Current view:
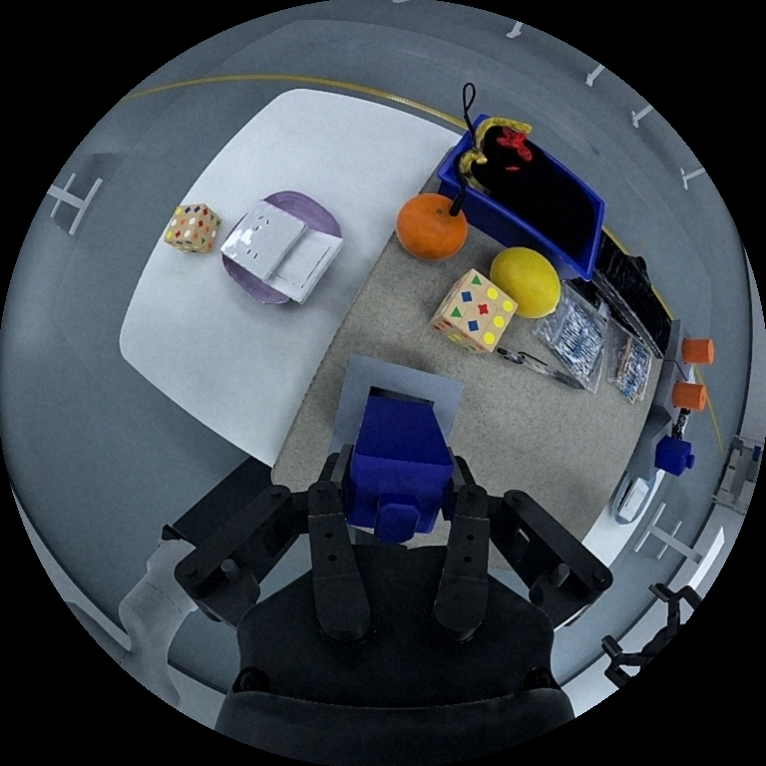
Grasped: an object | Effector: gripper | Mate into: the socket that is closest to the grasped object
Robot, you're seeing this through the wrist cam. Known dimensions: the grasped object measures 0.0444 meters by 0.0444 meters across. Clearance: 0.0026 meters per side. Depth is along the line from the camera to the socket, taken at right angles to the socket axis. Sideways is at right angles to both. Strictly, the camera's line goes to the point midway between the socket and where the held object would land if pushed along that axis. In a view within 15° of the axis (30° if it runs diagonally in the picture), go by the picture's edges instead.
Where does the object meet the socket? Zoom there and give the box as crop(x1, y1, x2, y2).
crop(290, 320, 530, 560)
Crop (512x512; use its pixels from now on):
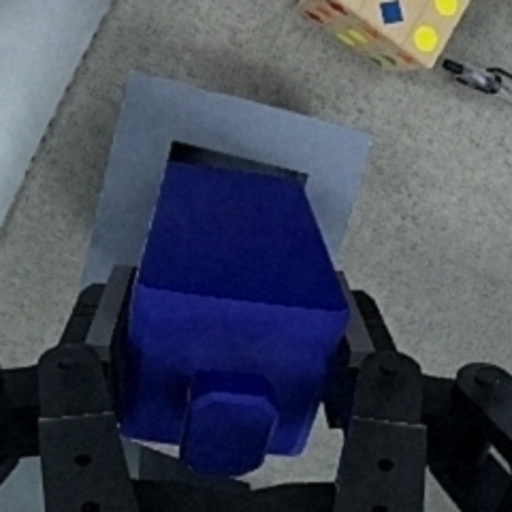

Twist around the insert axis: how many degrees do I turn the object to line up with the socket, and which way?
6.2°, clockwise

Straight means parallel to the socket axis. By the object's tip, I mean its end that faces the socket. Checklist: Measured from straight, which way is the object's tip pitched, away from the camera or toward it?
The tip is pitched 8.3° toward the camera.

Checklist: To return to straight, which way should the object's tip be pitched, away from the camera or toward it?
The tip should be pitched 8.3° away from the camera.

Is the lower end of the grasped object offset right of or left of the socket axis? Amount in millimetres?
left, 1 mm

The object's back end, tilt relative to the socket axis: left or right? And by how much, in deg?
left, 8.0°

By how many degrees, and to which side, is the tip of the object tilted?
8.0° to the right

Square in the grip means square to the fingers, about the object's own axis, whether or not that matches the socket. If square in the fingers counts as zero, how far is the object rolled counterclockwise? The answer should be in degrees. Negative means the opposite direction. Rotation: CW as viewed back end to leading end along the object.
-7.3

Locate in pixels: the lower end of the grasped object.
[224, 231]

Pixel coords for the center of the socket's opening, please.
[223, 225]

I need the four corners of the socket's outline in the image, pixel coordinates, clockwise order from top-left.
[172, 139], [309, 173], [271, 303], [138, 274]

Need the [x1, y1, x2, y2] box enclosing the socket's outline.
[138, 139, 309, 303]

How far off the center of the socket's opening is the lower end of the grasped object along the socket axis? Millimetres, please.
Hard to tell at this size: roughly 0 to 14 mm. A closer look would help.

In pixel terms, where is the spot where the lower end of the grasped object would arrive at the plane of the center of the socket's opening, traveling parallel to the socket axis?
[222, 225]

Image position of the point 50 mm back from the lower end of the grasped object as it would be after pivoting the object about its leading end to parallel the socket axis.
[242, 282]
